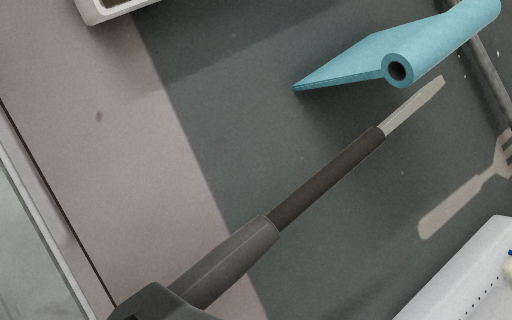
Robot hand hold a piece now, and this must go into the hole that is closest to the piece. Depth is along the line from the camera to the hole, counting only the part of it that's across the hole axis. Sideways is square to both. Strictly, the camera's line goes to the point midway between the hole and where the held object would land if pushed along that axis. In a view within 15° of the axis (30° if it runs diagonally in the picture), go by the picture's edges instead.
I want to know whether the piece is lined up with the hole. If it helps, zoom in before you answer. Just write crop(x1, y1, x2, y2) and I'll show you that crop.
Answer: crop(332, 10, 512, 190)
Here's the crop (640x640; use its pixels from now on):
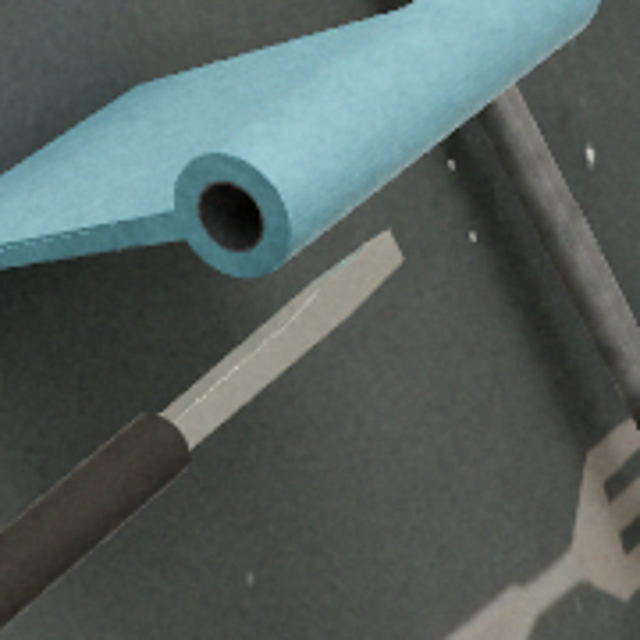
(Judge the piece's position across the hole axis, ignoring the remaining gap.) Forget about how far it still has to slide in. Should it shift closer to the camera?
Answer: No
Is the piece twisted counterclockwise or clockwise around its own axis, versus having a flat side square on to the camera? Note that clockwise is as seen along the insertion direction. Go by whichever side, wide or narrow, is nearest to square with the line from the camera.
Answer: Clockwise
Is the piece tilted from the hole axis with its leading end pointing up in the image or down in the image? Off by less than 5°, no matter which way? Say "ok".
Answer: ok
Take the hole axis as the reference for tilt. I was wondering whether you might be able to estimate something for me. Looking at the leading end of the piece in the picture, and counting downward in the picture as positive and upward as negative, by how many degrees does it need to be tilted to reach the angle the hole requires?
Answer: +2°
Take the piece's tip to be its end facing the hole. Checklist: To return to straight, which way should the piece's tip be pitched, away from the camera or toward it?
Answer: The tip should be pitched 15° away from the camera.
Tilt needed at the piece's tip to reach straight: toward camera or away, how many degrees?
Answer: Away, 15°
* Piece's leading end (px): (394,244)
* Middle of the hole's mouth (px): (230,216)
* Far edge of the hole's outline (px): (210,233)
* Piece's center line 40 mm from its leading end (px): (71,520)
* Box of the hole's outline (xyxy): [200, 183, 261, 249]
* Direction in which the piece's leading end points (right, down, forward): [0.76, -0.62, 0.20]
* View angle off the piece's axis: 57°
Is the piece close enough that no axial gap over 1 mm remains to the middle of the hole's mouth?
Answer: Yes
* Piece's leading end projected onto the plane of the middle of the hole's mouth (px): (399,240)
